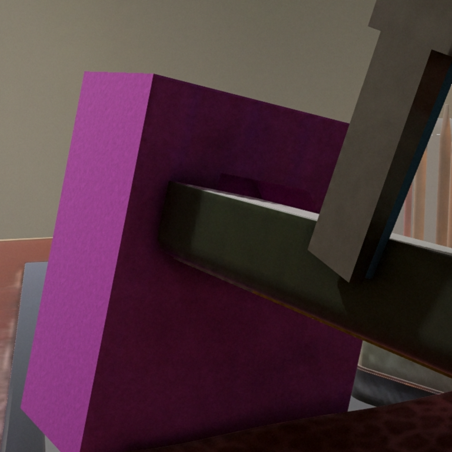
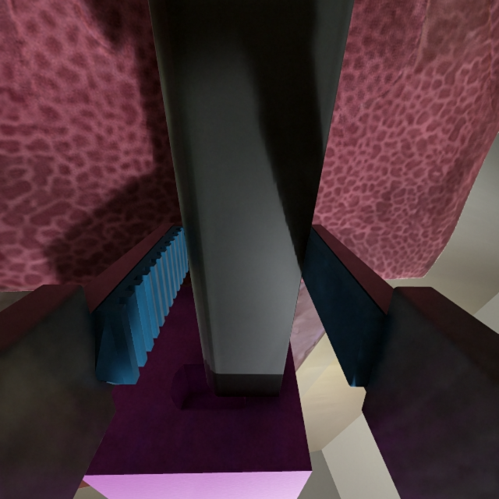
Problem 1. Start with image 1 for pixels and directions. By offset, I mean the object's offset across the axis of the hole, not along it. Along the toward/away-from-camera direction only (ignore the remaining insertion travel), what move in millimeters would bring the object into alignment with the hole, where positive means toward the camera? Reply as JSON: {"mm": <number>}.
{"mm": -18.2}
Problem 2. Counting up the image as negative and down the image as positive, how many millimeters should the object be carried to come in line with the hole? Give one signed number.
-6.8 mm
